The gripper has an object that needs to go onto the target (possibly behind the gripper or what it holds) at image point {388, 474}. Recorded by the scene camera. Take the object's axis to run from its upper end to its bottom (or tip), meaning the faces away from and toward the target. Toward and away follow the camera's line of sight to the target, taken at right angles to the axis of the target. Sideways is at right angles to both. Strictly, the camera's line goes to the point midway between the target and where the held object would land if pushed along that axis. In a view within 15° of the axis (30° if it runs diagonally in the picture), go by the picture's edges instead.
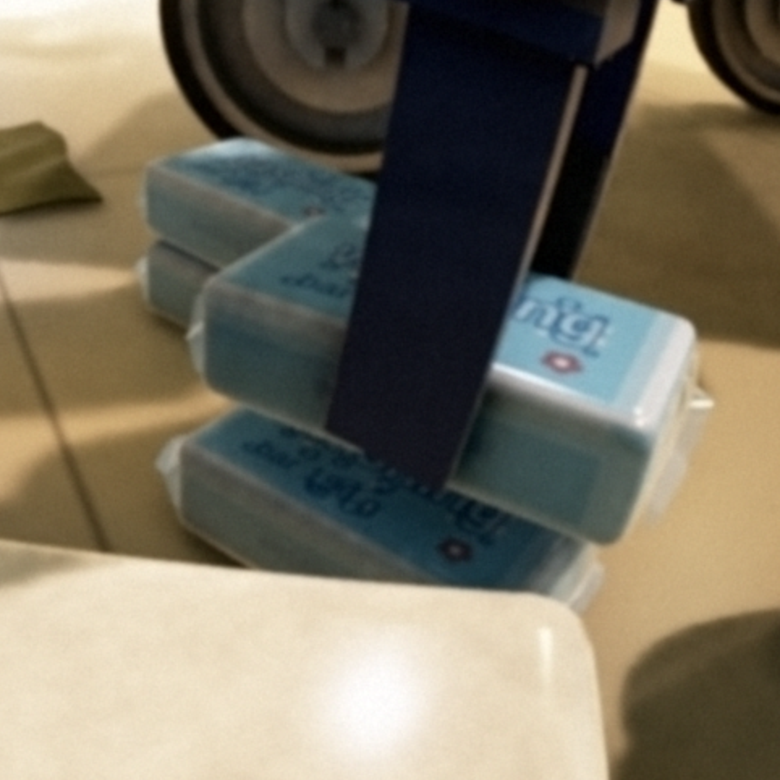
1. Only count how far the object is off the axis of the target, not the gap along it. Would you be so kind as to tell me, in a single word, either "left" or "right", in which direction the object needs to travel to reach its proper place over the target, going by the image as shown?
left

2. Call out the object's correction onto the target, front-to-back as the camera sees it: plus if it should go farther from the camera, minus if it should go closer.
+7 mm

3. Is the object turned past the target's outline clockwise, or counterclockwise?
counterclockwise
